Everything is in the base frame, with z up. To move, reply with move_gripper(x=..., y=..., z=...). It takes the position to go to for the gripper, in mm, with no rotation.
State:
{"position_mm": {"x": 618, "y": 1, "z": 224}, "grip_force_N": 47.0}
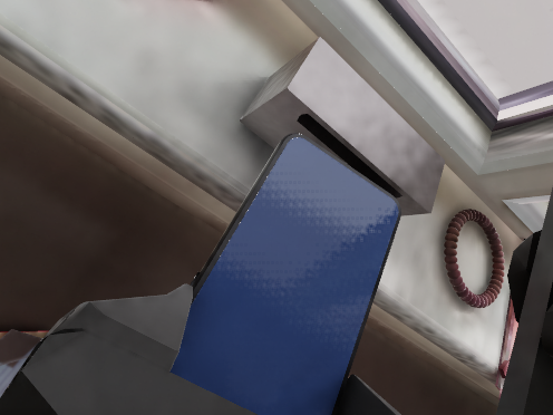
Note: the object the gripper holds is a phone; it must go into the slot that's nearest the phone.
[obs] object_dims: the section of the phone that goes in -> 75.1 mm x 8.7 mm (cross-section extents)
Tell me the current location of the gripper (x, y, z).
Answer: {"x": 618, "y": 1, "z": 224}
